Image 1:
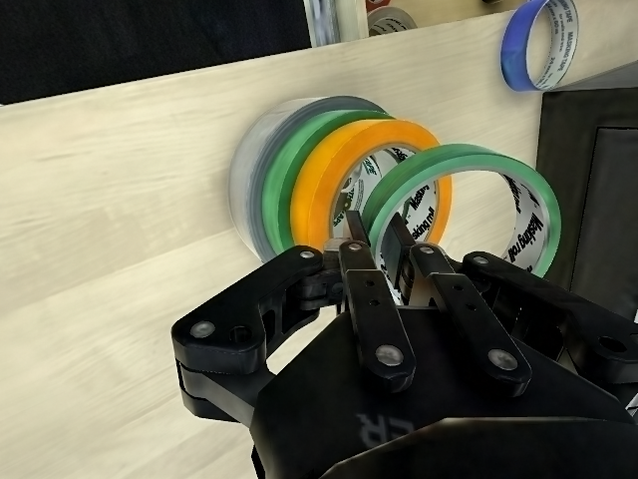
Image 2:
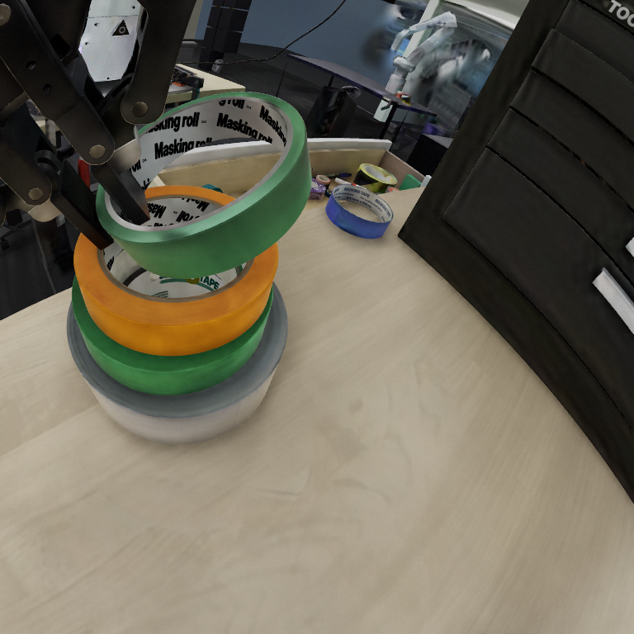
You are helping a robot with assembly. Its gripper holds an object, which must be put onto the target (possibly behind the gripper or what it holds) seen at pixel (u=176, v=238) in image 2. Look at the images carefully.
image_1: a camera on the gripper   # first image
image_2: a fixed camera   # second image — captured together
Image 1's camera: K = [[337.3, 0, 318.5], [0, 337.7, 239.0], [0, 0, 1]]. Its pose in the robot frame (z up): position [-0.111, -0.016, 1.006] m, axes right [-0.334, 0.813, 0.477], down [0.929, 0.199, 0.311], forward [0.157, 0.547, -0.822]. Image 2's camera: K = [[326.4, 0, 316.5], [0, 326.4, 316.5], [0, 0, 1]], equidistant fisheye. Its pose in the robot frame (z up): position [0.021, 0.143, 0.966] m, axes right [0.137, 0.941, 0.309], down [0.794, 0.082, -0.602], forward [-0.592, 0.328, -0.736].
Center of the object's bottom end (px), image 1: [443, 230]
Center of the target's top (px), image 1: [388, 215]
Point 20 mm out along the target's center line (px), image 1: [412, 225]
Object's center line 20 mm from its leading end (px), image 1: [457, 246]
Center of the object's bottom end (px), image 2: [210, 190]
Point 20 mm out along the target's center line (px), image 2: [178, 205]
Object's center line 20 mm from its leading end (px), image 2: [195, 158]
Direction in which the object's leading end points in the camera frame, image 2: [0.07, 0.37, 0.93]
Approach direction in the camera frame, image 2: [-0.31, 0.60, 0.74]
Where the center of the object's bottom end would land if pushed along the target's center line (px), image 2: [204, 238]
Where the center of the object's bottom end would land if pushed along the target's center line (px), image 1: [406, 216]

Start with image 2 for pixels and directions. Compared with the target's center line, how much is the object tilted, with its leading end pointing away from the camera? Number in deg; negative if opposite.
13

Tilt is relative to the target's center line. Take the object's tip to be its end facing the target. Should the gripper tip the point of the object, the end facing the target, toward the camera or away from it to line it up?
Toward the camera

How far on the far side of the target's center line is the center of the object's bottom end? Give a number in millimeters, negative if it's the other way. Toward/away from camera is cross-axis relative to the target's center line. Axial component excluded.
1

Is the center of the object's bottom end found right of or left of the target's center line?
Right

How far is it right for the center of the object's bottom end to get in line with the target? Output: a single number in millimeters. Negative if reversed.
-14

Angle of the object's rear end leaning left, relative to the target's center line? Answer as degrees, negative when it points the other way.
25

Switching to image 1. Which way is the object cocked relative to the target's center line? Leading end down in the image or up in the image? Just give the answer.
Up

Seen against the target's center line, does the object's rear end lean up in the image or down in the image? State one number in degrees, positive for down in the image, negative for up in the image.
15
